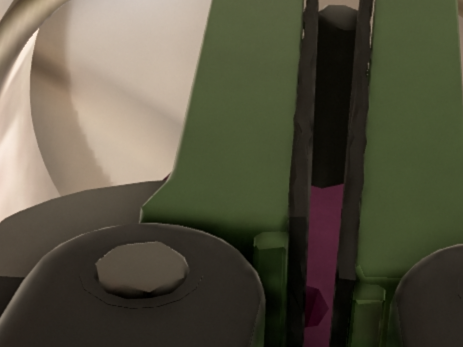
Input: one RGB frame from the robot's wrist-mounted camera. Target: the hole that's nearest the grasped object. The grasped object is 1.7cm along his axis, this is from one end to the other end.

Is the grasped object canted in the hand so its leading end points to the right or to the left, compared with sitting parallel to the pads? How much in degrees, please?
3° left
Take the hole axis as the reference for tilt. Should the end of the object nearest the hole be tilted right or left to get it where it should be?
left
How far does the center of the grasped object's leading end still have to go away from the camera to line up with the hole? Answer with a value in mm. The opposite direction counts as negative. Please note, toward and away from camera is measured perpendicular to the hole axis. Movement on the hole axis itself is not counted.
-4
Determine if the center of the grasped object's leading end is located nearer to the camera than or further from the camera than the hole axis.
Further
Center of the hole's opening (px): [292, 302]
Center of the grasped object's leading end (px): [321, 172]
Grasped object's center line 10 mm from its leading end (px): [334, 81]
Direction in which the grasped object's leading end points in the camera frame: [-0.17, 0.80, 0.58]
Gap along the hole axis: 14 mm
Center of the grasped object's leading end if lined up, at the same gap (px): [322, 197]
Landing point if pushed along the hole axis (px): [292, 276]
